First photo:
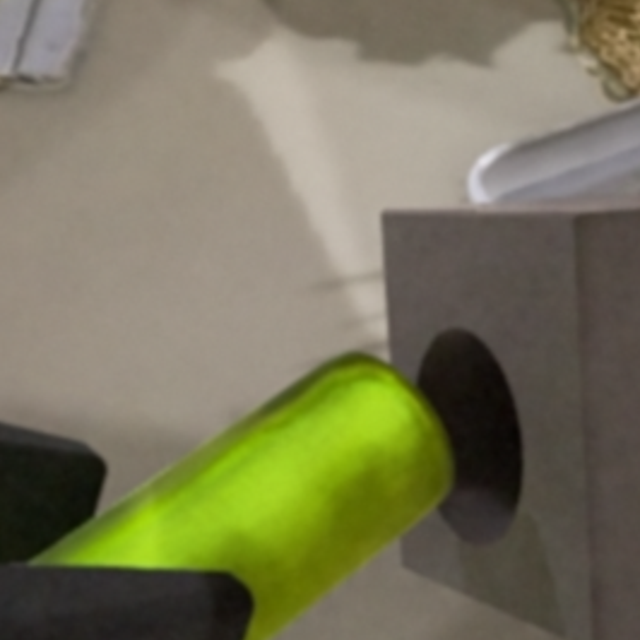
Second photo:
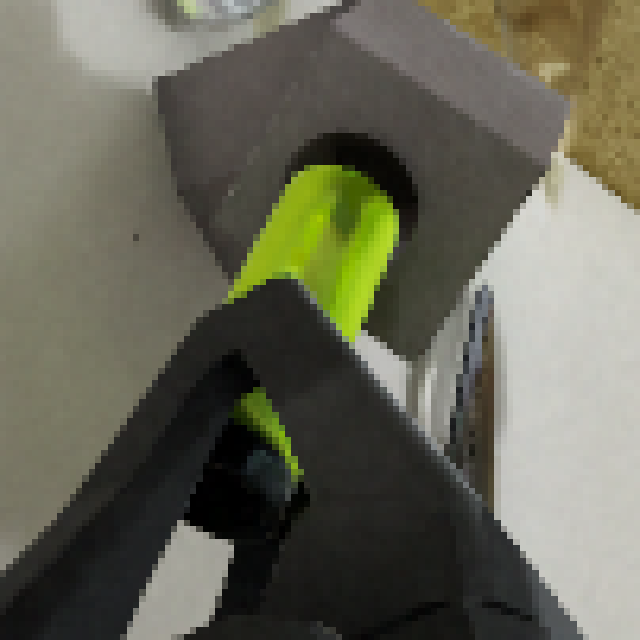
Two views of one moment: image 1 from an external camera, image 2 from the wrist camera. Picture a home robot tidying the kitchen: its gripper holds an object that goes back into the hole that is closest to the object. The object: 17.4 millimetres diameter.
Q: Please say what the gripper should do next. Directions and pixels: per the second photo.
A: Tilt the object's tail end 5° right and 25° up in the image, pivoting on its leading end. Move the object 2.2 mm down in the image. Then push it straight in.
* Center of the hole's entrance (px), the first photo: [465, 437]
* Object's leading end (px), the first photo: [397, 421]
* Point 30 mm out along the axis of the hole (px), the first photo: [166, 485]
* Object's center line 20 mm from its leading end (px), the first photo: [232, 544]
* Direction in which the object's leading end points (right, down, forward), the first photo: [0.66, -0.50, 0.56]
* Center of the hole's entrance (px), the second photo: [348, 201]
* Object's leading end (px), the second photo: [344, 205]
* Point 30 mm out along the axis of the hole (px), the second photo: [286, 280]
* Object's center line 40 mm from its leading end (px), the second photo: [235, 437]
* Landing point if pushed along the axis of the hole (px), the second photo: [357, 189]
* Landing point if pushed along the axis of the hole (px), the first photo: [464, 411]
